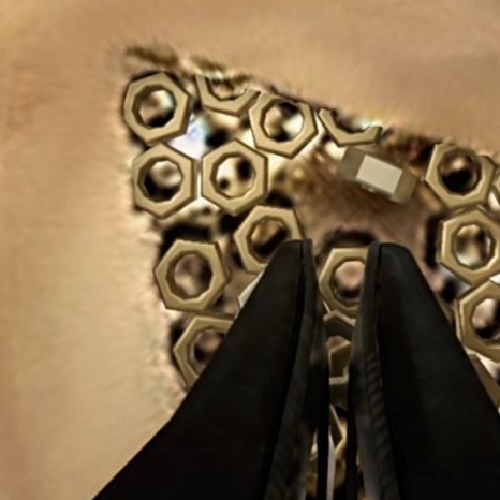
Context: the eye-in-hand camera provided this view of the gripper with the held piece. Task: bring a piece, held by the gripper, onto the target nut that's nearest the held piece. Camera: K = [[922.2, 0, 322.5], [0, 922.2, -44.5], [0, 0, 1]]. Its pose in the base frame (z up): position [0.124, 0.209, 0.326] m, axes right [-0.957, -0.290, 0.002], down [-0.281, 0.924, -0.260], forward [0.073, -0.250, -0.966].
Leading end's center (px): (335, 353)
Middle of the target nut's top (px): (302, 433)
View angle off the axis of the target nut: 12°
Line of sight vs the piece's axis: 11°

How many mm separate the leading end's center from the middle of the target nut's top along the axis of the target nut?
Hard to tell from nearly end-on: probably 1 to 14 mm. A look from the side would settle it.

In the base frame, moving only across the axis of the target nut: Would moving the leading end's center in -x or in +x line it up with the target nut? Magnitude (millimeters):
+x, 1 mm

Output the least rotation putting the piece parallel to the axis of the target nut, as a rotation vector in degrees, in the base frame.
[3, 0, 0]

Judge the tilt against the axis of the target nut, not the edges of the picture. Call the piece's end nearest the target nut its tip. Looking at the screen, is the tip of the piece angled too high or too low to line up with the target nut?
Too high

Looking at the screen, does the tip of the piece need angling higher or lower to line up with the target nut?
Lower

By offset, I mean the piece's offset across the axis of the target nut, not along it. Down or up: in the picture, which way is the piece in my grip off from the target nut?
up

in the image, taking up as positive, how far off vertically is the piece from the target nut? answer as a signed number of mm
+9 mm

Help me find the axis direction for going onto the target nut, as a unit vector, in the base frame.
[0.00, 0.00, -1.00]
